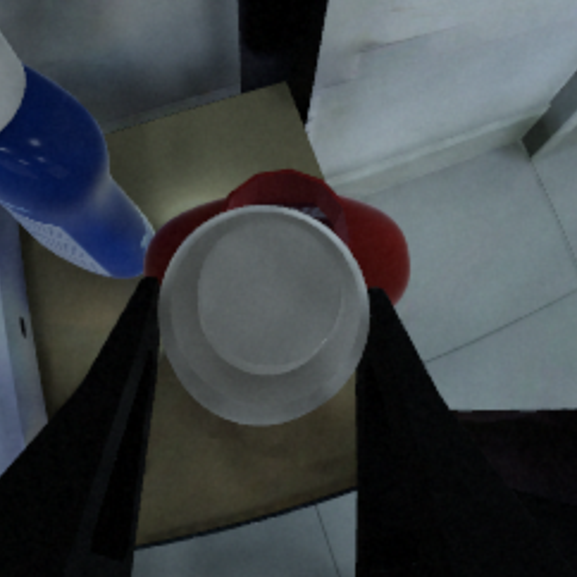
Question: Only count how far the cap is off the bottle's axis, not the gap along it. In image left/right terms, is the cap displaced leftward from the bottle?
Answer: Yes

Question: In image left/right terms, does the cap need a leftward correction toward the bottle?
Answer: No

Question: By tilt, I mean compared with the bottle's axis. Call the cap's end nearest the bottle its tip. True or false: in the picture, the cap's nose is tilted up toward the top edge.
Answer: False

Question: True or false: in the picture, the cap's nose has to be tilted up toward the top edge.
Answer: True

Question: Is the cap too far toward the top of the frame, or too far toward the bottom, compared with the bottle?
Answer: Too far toward the bottom

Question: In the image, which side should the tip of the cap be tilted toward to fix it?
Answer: Right

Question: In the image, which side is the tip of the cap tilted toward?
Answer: Left
